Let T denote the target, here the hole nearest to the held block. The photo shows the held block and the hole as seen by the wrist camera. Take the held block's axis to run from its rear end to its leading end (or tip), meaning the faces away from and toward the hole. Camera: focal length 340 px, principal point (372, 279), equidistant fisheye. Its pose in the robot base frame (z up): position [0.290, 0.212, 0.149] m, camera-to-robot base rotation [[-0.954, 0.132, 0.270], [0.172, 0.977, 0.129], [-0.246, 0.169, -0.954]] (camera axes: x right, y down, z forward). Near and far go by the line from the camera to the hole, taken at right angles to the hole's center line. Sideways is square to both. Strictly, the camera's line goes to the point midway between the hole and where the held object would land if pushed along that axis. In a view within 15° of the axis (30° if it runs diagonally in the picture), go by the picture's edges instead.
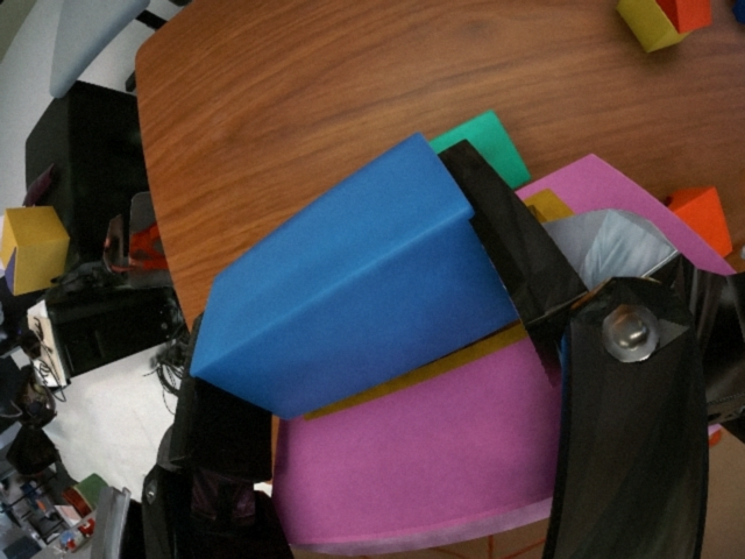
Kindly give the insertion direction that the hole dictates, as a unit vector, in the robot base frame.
[-0.26, 0.79, -0.55]
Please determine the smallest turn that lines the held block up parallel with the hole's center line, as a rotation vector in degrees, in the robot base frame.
[6, 0, -2]
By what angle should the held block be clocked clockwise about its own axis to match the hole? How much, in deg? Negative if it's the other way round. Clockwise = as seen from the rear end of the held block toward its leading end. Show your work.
Across its leading end, its midline runs from (287, 372) to (498, 264)
Matched to the hole, that would run from (287, 371) to (499, 265)
So it's rolled about 1° counterclockwise
Answer: 1
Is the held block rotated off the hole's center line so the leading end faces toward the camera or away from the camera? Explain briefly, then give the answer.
Leading end at (380, 327)
20 mm back along its center line: (324, 278)
If it were straight, that would be at (328, 269)
The difference has a component of 4.3 px toward the camera
At about 2.5 px/mm, that's 4.3 / 2.5 = 1.7 mm
Its rear end leans asin(1.7 / 20) = 5° that way, so its leading end points away from the camera
Answer: away
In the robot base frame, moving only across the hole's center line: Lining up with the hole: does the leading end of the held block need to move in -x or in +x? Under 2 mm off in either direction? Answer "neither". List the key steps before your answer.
Move right ≈ 15.1 mm, along [-0.84, -0.47, -0.27]
Move away from the camera ≈ -0.4 mm, along [0.47, -0.39, -0.79]
x: 15.1 × -0.84 + -0.4 × 0.47 = -12.9 mm
Answer: -x
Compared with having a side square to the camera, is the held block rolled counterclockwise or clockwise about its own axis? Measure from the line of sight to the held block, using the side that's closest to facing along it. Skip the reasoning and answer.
clockwise
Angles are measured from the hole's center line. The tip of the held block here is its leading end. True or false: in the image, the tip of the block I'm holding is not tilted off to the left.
True
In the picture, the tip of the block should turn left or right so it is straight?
left
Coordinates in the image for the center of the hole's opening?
(440, 297)
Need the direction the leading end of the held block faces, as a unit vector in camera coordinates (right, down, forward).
[0.56, 0.55, 0.62]
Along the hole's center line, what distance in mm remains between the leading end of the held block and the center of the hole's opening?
3.8 mm
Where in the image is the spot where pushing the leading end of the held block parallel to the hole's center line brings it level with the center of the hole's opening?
(388, 335)
